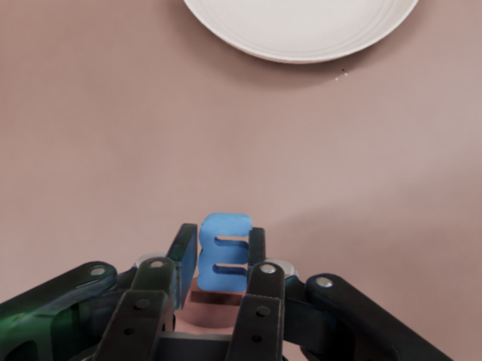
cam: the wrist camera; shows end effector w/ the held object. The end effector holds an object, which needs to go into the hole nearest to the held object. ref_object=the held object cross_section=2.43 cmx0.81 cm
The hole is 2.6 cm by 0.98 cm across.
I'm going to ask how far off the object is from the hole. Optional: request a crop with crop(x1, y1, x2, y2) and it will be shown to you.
crop(120, 150, 280, 310)
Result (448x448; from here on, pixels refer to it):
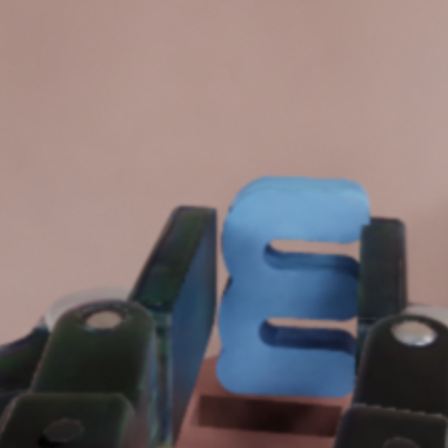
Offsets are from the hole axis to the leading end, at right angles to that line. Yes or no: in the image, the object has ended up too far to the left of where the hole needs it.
No
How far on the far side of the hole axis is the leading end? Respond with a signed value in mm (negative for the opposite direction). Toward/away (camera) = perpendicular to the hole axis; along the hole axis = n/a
-1.6
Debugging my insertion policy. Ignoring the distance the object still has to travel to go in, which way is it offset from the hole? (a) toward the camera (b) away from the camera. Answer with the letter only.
a
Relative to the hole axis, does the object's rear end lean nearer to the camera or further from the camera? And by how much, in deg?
Further, 1°
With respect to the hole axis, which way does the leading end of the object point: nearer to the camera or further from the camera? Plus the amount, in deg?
Nearer, 1°
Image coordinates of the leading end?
(286, 385)
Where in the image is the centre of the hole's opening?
(267, 415)
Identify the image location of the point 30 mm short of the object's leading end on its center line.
(297, 221)
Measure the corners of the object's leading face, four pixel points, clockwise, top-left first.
(226, 369), (349, 378), (349, 402), (220, 393)
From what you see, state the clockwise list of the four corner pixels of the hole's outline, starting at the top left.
(199, 394), (342, 406), (340, 438), (188, 425)
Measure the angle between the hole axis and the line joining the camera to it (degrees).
57°
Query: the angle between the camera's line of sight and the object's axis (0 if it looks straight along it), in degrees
61°
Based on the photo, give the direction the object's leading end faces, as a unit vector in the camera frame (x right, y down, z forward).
[-0.07, 0.98, 0.21]
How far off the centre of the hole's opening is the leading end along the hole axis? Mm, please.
7.0 mm
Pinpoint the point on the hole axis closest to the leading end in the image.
(269, 380)
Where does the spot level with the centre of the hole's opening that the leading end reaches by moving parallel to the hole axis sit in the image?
(284, 421)
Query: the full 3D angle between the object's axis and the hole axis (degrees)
2°
